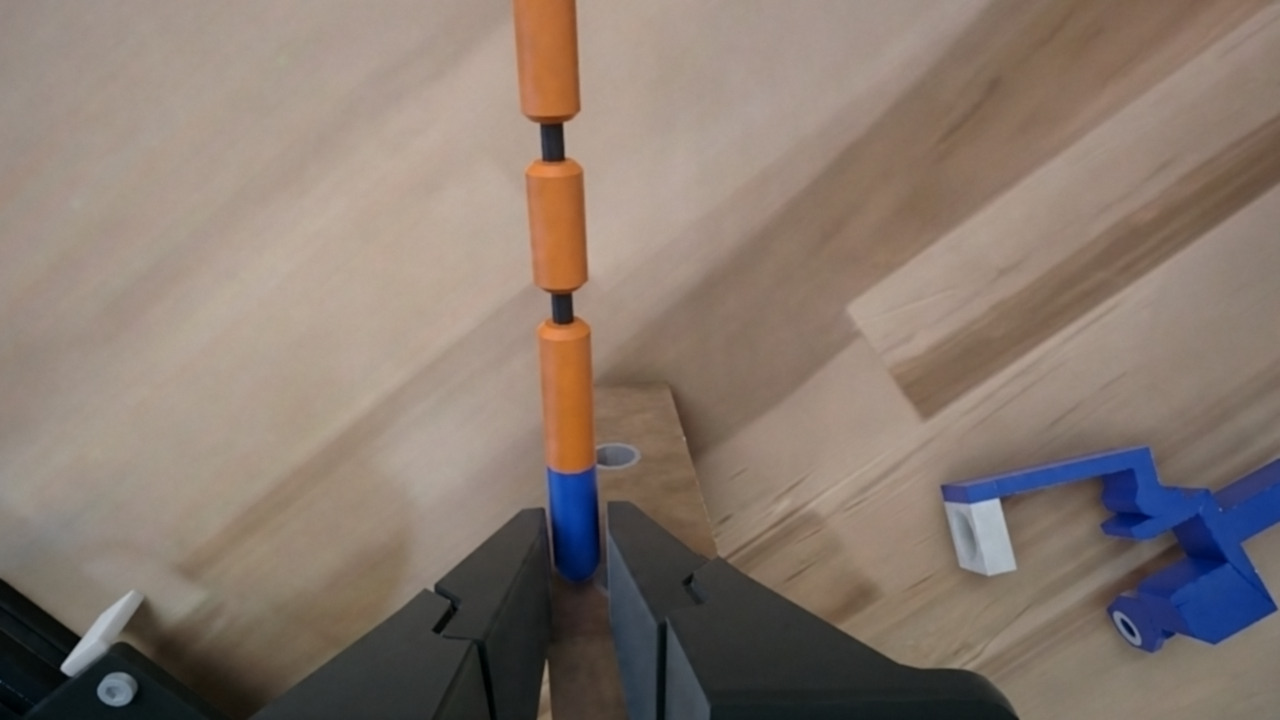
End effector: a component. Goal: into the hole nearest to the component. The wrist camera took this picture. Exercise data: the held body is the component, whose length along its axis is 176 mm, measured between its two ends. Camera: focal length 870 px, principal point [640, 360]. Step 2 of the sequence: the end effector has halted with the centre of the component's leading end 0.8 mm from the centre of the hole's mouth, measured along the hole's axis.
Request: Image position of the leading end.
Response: [578, 577]
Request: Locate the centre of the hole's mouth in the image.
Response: [628, 578]
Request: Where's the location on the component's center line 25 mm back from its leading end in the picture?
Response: [571, 454]
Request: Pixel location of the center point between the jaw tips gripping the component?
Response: [574, 514]
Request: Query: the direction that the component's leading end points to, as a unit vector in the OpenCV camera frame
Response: [0.02, 0.90, 0.44]
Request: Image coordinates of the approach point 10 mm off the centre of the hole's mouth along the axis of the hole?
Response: [626, 528]
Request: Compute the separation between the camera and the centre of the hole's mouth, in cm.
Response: 15.6 cm
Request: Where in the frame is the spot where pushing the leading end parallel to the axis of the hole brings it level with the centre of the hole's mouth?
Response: [578, 581]
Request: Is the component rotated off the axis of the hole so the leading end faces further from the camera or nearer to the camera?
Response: Further
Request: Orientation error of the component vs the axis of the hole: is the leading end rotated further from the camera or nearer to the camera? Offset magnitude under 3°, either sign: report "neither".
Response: Further
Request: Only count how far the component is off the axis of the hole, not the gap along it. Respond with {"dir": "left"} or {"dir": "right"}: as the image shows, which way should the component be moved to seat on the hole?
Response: {"dir": "right"}
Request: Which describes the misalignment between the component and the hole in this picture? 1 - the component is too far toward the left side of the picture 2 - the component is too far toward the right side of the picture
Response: 1
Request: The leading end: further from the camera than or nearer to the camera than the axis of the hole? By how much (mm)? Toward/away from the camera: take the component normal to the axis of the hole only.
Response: 0.1 mm nearer
